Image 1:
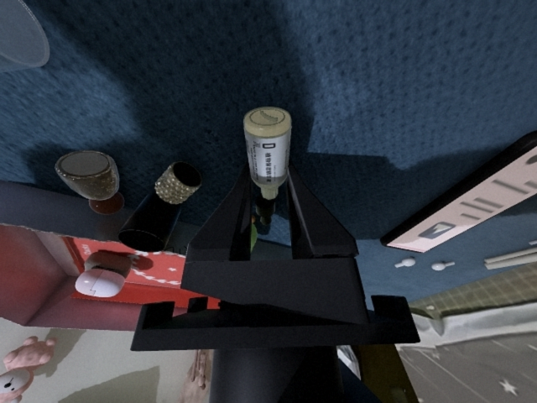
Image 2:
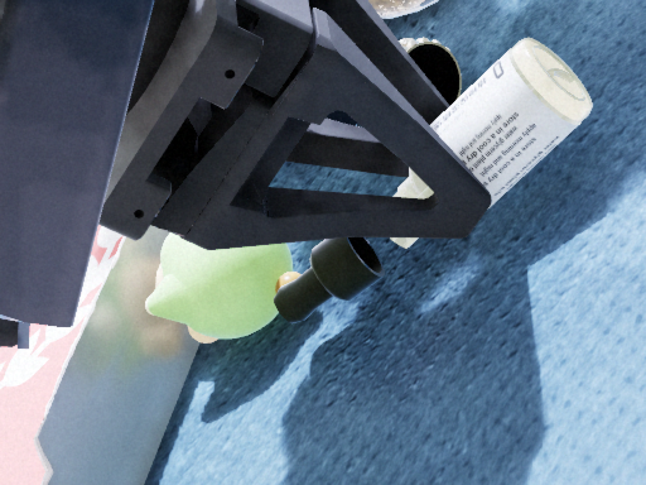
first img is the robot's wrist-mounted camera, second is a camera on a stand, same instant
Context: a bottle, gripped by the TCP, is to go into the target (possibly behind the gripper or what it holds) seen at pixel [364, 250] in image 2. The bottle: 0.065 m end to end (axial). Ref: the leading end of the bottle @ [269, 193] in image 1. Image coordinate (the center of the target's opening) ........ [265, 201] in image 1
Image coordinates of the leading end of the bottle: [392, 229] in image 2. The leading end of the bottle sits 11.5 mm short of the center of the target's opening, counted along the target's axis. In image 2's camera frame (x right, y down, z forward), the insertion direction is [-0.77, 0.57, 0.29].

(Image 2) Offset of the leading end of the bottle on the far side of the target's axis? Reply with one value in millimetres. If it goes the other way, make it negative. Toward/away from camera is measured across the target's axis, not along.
-5.0
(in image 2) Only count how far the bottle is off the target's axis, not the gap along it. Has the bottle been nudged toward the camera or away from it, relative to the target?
Toward it
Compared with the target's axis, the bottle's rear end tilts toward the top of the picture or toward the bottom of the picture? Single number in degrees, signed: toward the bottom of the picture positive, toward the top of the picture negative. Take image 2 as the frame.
-6
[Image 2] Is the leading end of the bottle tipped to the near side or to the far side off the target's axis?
Far side
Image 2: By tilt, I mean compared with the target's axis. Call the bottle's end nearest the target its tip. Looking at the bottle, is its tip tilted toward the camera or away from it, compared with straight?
away
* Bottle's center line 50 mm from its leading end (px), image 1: [267, 140]
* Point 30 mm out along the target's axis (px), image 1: [263, 173]
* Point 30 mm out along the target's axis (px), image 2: [448, 187]
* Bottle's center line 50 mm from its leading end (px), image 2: [520, 109]
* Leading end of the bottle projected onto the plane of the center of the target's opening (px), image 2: [360, 253]
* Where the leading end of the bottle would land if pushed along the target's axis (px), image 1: [269, 203]
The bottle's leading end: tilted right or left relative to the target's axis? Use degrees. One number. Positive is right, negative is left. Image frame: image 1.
0
